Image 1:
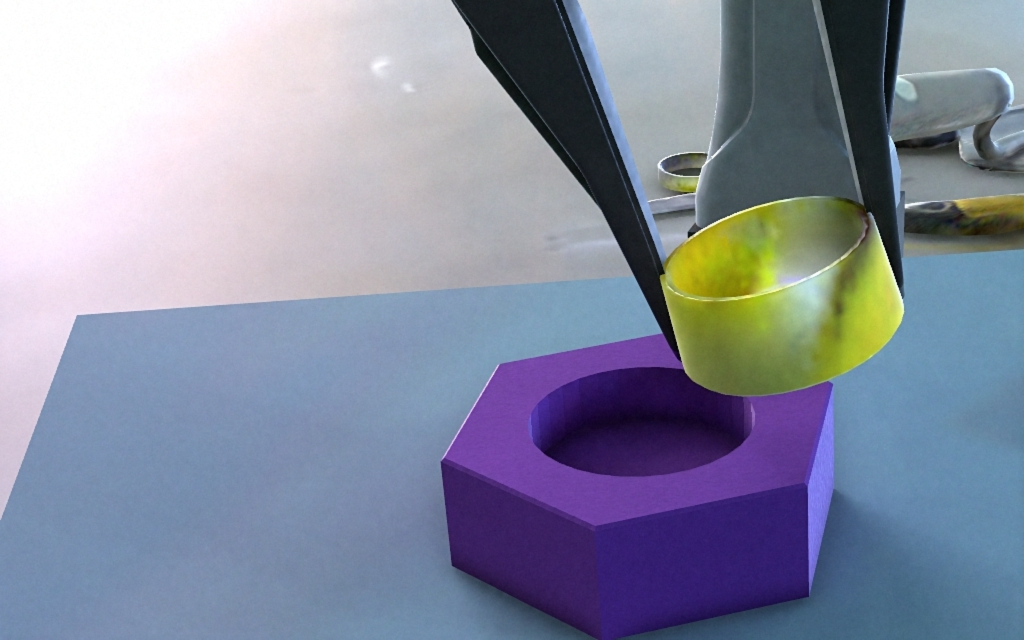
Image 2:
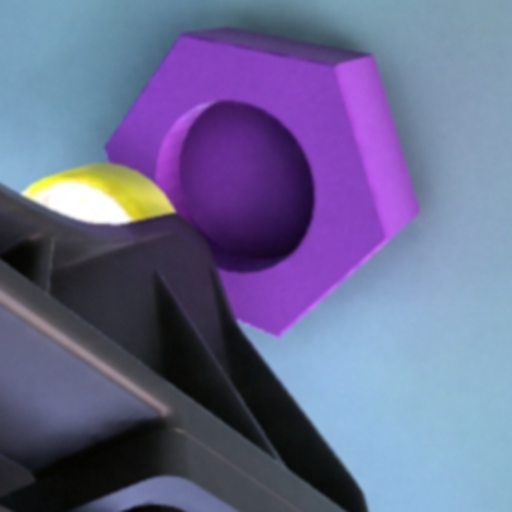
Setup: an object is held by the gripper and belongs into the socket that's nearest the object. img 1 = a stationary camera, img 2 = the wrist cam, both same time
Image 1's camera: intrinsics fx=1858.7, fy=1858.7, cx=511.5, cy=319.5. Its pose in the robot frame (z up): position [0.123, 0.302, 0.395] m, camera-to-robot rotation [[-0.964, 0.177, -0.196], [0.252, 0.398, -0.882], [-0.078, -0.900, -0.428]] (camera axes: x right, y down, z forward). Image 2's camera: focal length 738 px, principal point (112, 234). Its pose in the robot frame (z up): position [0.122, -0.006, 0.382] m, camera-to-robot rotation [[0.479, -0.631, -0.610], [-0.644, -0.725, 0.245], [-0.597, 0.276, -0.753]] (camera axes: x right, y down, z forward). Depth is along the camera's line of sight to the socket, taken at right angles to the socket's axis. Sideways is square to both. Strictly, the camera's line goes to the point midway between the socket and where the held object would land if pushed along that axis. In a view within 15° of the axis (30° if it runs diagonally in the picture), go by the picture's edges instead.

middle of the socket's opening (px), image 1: (641, 418)
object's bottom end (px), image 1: (793, 338)
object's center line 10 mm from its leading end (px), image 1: (777, 287)
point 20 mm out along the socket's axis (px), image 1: (635, 316)
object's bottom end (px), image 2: (108, 244)
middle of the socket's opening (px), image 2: (229, 189)
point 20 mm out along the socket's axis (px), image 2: (183, 211)
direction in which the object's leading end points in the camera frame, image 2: [0.42, -0.17, 0.89]
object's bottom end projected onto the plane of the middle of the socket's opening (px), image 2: (145, 227)
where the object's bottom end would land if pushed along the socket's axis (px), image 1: (794, 417)

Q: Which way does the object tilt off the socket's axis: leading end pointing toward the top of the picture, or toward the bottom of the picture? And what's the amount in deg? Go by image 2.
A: down, 1°

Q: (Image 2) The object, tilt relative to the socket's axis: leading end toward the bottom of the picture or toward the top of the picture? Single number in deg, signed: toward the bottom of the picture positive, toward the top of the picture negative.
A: 1

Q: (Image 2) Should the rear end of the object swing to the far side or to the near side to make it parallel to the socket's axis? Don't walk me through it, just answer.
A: far side

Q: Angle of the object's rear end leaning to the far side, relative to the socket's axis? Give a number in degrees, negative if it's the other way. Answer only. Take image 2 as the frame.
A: -14

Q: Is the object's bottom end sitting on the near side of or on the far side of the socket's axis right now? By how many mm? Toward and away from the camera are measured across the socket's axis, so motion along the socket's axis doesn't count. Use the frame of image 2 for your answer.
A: far side, 26.8 mm
